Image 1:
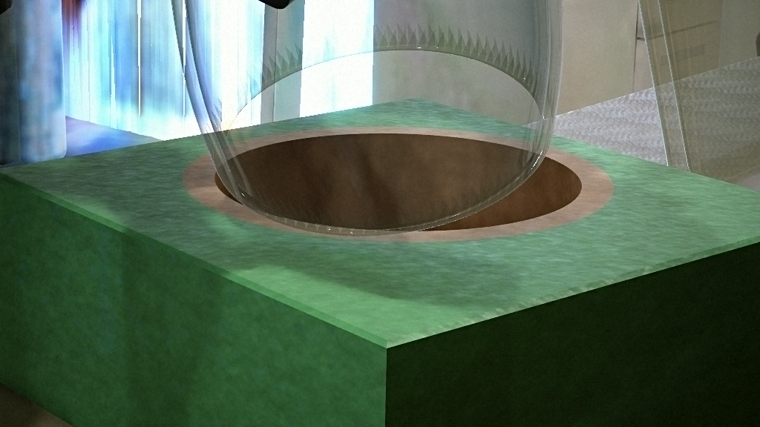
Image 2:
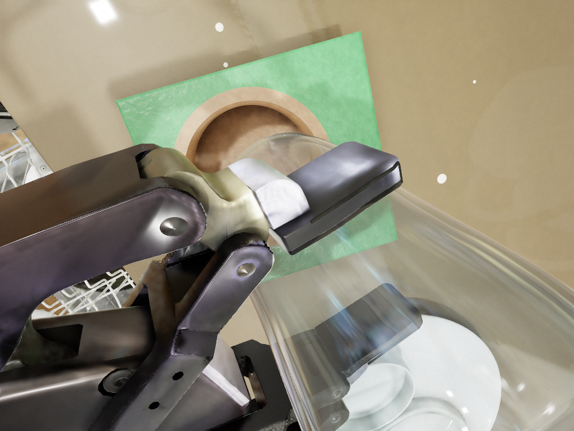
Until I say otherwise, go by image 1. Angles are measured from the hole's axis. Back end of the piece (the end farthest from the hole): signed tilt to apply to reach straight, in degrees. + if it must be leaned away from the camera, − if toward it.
20°
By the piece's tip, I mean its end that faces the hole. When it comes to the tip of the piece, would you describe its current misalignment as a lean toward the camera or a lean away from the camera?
Away
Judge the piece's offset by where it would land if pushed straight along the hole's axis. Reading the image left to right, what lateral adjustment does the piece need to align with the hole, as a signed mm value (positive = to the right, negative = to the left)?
+3.1 mm
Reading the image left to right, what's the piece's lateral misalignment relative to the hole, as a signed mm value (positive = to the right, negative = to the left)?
-3.1 mm
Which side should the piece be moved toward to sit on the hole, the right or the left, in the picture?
right
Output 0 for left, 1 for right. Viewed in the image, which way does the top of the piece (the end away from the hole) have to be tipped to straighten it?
1
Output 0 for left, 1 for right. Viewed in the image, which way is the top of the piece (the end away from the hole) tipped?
0
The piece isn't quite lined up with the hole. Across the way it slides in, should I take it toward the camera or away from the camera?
away
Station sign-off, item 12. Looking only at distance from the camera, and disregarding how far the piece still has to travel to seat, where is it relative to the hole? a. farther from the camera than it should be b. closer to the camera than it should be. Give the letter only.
b
